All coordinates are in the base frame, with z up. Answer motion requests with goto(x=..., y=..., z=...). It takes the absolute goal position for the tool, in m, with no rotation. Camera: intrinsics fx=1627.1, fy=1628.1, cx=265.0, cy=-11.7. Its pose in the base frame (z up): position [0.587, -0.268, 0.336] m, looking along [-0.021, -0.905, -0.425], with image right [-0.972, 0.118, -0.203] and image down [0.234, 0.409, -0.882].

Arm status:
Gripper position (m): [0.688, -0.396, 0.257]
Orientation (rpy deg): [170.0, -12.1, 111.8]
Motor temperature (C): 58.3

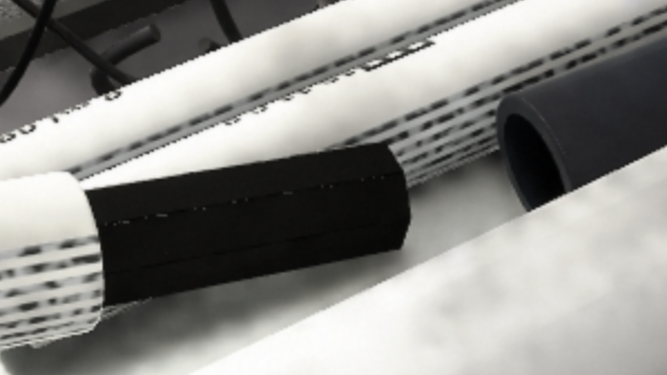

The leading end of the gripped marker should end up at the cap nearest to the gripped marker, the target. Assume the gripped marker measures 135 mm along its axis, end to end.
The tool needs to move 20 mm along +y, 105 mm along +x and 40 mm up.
goto(x=0.793, y=-0.376, z=0.297)
